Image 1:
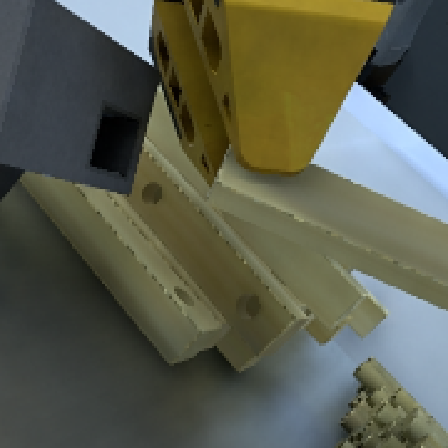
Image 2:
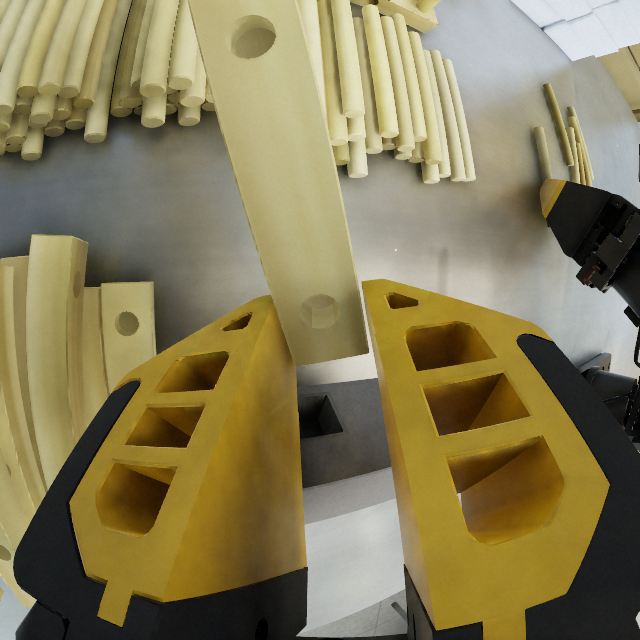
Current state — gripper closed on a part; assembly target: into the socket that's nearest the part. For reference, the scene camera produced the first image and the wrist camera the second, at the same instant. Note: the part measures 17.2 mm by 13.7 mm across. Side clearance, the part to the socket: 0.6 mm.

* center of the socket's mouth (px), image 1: (115, 142)
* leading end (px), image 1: (220, 167)
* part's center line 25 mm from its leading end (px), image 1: (318, 211)
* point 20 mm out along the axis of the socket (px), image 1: (186, 157)
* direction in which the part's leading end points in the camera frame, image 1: [-0.91, -0.41, 0.02]
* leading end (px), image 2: (330, 343)
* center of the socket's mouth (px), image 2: (307, 416)
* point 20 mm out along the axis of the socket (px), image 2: (323, 370)
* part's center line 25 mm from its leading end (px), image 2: (307, 247)
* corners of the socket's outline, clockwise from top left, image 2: (271, 400), (326, 394), (343, 431), (284, 441)
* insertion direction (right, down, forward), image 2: [-0.24, 0.79, 0.56]
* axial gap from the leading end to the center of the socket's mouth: 0.029 m
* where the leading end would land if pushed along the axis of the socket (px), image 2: (305, 415)
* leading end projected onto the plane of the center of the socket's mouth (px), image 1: (116, 144)

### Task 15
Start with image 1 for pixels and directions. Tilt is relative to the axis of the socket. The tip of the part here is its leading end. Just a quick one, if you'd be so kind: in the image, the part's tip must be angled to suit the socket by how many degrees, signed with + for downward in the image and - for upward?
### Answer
+12°

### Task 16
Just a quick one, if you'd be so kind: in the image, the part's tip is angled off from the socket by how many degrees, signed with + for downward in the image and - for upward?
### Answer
-12°

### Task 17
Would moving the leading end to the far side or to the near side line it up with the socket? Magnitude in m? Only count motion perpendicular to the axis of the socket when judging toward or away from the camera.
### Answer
0.000 m

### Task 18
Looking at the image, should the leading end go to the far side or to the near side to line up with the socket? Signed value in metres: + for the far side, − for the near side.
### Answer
0.000

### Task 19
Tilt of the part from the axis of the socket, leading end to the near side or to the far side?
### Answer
near side

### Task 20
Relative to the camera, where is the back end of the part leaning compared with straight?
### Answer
Away from the camera

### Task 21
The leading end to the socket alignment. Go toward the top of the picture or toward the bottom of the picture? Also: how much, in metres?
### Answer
up, 0.001 m

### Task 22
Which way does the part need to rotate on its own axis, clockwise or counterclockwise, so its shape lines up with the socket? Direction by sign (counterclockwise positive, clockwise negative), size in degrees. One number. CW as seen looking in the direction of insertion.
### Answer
18
